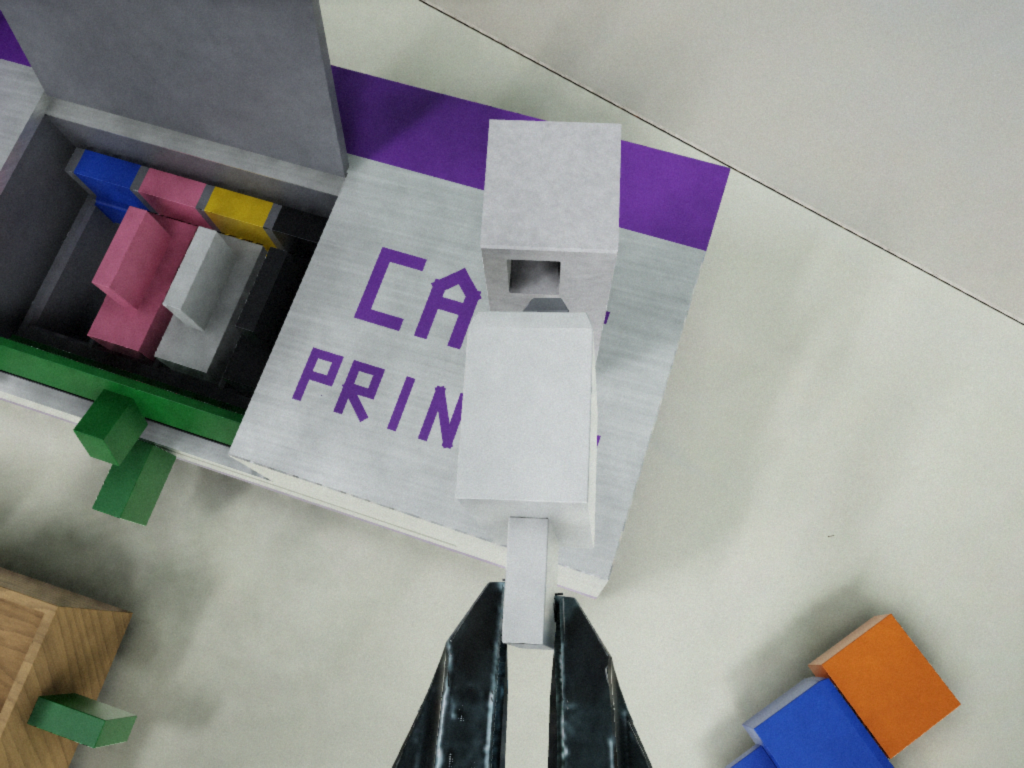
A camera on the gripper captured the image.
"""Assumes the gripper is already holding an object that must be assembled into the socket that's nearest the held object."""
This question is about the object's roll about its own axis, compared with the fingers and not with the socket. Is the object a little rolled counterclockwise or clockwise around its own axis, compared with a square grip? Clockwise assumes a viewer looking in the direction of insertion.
Counterclockwise

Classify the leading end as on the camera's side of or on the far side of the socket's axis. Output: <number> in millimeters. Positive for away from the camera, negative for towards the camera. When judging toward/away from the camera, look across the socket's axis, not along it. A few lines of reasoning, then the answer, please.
Leading end at (549, 309), socket at (533, 278)
Gap along the axis ≈ 9.9 mm
Pushed straight in, it lands at (551, 259)
Its miss has a component of 19.4 px towards the camera
Scale that way ≈ 2.18 px/mm
Offset = 19.4 / 2.18 = 8.9 mm
Answer: -8.9

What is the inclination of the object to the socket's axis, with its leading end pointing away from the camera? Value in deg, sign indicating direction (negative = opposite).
+1

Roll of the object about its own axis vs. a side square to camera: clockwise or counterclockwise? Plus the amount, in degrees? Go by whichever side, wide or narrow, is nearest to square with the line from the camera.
5° counterclockwise

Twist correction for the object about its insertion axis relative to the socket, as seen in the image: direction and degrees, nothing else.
clockwise 4°

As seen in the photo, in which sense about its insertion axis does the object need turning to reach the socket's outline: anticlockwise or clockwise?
clockwise

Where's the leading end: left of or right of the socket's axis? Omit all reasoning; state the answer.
Right

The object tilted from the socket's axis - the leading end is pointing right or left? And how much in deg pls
0°
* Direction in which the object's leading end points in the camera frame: [0.06, -0.95, 0.31]
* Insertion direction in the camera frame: [0.06, -0.96, 0.29]
